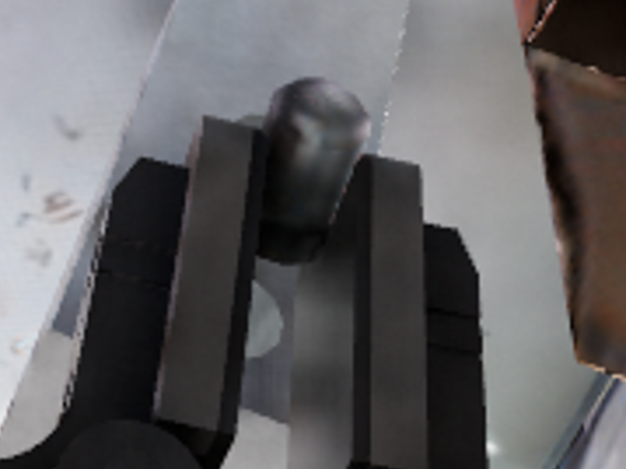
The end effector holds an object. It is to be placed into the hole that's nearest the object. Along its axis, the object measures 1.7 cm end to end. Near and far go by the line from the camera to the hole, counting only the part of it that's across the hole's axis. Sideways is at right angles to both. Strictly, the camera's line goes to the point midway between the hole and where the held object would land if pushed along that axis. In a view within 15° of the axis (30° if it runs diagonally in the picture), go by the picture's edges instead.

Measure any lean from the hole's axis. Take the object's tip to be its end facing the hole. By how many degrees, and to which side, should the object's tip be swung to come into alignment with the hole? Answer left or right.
6.9 degrees, left
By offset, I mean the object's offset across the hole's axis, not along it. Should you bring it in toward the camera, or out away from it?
Out away from it
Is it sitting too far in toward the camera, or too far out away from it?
Too far in toward the camera
